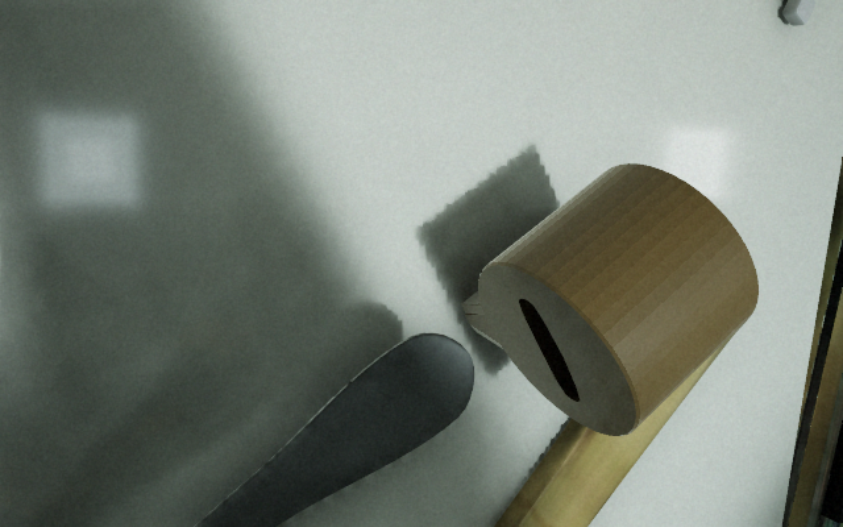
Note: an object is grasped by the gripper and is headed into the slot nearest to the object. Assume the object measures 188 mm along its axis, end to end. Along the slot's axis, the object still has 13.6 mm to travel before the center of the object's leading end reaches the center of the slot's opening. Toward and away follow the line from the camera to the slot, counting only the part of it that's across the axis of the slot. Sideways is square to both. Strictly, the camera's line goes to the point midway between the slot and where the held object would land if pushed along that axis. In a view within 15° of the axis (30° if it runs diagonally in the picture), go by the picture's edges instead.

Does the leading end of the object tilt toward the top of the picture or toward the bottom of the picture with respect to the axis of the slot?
down
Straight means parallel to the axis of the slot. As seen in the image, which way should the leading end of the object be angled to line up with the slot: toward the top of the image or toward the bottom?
top
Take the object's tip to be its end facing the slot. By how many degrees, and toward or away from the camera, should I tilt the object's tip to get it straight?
6 degrees, away from the camera.
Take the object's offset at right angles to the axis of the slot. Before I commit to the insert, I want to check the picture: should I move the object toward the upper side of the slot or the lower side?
Move it toward the lower side in the picture.
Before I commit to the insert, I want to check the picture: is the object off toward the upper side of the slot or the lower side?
It's off toward the upper side in the picture.
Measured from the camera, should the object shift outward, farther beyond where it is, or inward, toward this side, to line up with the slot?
Inward
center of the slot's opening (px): (551, 352)
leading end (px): (468, 354)
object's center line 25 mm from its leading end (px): (368, 426)
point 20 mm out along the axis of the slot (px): (480, 413)
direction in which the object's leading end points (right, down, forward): [0.81, -0.55, 0.22]
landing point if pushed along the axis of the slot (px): (515, 314)
